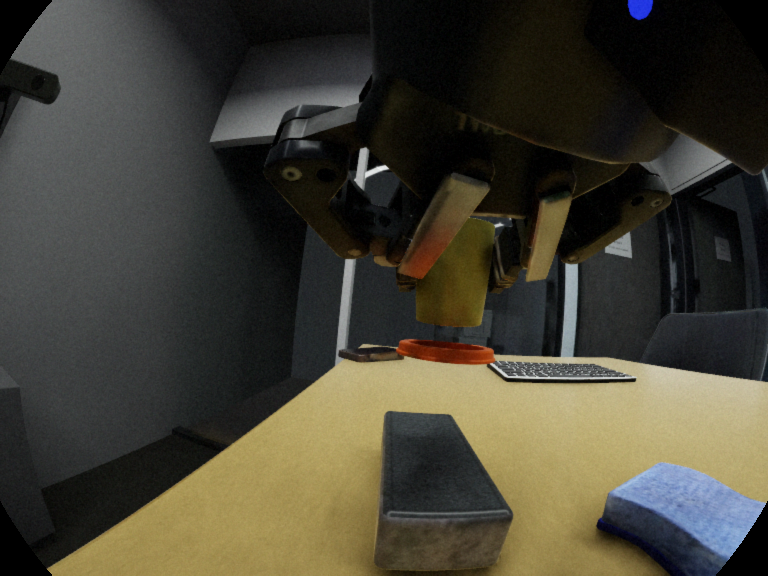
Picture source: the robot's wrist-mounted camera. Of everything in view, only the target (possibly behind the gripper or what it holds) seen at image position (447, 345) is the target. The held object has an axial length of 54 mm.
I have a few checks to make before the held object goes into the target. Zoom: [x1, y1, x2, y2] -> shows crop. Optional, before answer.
[370, 250, 530, 410]
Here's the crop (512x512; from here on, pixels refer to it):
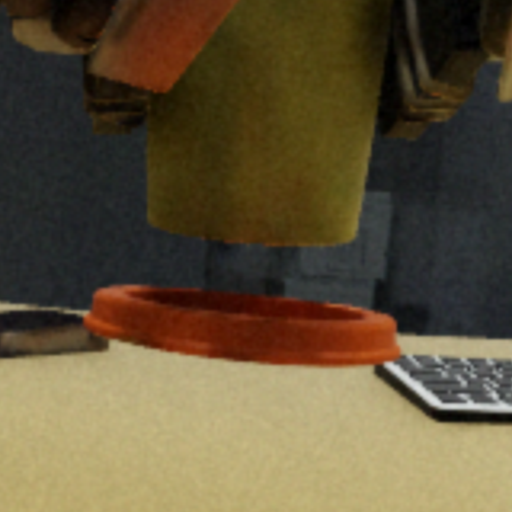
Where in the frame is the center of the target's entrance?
[246, 304]
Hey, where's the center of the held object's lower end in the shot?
[251, 231]
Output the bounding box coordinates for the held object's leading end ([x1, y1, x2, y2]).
[146, 217, 355, 247]
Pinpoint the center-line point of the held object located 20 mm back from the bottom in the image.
[260, 115]
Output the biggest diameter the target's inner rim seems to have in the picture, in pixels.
239
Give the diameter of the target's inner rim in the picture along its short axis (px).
20
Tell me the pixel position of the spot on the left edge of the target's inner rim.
[125, 293]
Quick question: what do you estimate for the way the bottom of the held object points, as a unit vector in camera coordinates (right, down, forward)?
[-0.07, 1.00, 0.02]
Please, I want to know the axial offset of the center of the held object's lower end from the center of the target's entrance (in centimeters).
1.2
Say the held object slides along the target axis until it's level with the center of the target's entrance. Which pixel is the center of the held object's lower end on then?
[244, 299]
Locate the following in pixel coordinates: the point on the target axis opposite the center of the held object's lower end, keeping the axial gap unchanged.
[253, 231]
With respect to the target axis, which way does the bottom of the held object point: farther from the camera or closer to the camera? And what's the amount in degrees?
6.4 degrees farther
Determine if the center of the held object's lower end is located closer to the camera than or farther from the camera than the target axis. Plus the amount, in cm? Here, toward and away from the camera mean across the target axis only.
Unclear from this view: somewhere between 0.6 cm closer and 2.1 cm farther. I'd look again from closer, or from another side.
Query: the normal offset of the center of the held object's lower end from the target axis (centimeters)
1.0
